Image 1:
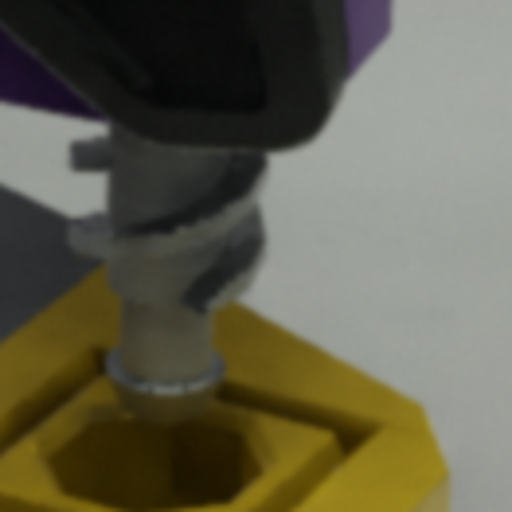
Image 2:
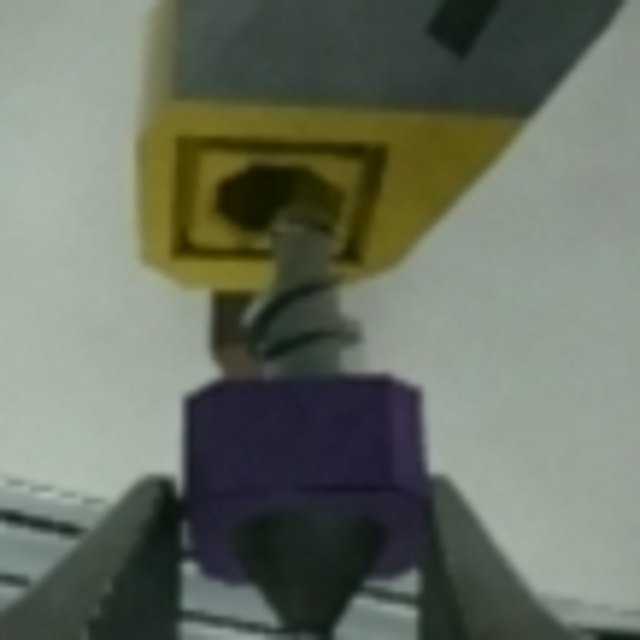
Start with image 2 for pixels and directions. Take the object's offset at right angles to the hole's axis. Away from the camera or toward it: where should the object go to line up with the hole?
Away from it
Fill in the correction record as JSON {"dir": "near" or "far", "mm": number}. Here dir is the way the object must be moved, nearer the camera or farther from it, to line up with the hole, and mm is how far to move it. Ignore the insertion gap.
{"dir": "far", "mm": 1}
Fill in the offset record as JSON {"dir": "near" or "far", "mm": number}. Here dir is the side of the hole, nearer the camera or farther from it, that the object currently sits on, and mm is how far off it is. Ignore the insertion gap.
{"dir": "near", "mm": 1}
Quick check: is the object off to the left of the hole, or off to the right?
It's off to the right.
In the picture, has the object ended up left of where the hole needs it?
No
